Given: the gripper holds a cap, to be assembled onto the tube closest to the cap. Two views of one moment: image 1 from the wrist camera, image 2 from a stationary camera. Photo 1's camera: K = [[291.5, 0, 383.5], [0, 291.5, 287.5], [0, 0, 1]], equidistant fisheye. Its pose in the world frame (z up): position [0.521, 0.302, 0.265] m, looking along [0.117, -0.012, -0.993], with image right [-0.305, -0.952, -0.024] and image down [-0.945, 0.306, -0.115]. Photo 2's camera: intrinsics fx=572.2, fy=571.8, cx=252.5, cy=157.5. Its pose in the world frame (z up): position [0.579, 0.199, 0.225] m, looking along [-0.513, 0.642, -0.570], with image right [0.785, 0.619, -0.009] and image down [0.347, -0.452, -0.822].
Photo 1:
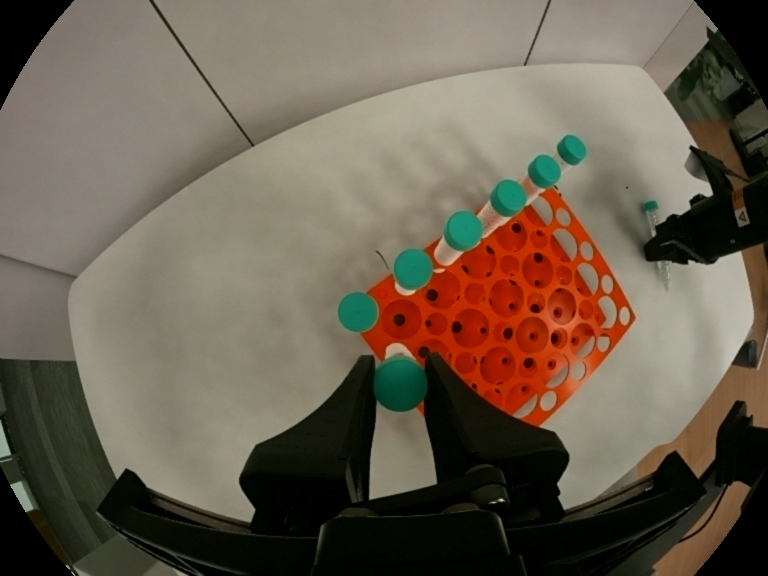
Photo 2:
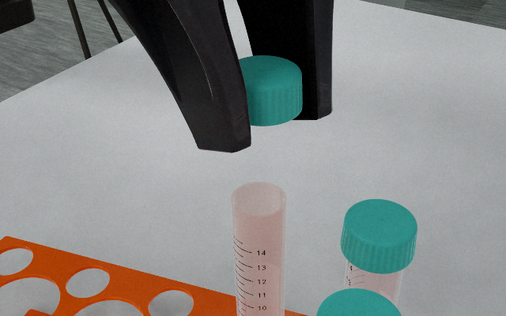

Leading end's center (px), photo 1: (399, 380)
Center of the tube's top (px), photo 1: (401, 367)
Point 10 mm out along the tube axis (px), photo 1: (402, 371)
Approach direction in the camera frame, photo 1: [0.02, 0.12, 0.99]
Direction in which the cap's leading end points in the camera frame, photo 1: [0.03, 0.11, 0.99]
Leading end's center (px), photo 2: (262, 106)
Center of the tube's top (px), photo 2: (258, 198)
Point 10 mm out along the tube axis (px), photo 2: (258, 171)
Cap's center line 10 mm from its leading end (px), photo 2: (262, 72)
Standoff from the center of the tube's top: 30.6 mm
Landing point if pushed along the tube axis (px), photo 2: (262, 195)
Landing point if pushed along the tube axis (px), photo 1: (398, 368)
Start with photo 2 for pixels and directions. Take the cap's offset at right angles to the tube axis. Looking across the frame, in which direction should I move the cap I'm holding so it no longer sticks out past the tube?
To the left.
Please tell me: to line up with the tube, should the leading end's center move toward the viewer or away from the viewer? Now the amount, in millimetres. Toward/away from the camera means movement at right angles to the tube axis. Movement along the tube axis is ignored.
Toward, 1.3 mm
